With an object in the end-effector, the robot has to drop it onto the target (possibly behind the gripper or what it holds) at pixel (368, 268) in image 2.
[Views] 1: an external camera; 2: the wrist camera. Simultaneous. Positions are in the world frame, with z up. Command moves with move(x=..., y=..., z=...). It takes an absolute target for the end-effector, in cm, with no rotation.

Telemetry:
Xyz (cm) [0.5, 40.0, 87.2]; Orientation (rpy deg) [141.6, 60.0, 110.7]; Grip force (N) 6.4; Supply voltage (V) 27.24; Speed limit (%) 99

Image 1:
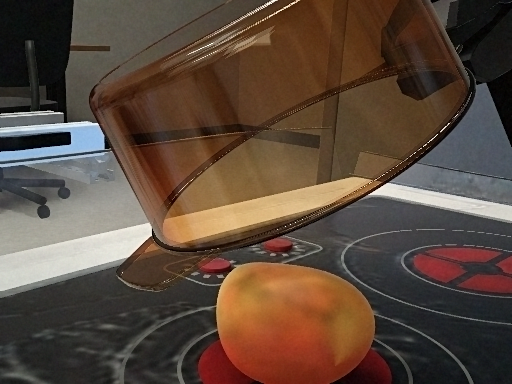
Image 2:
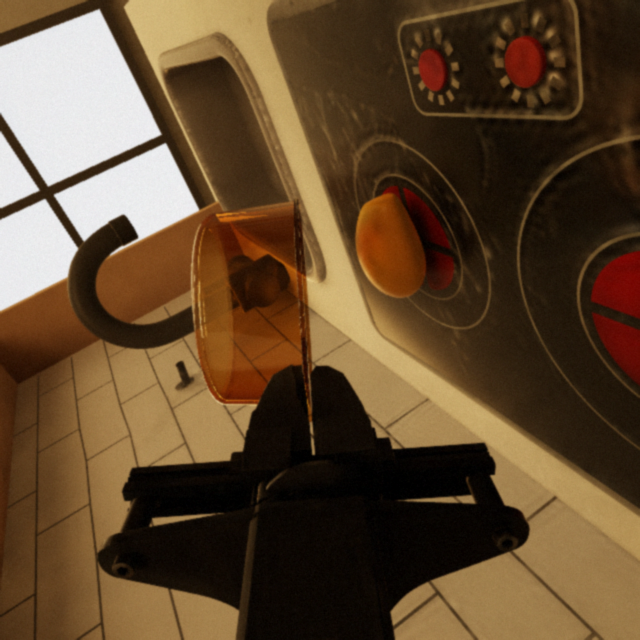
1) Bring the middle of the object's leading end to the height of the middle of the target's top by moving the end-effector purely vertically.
move(x=0.5, y=40.0, z=84.1)
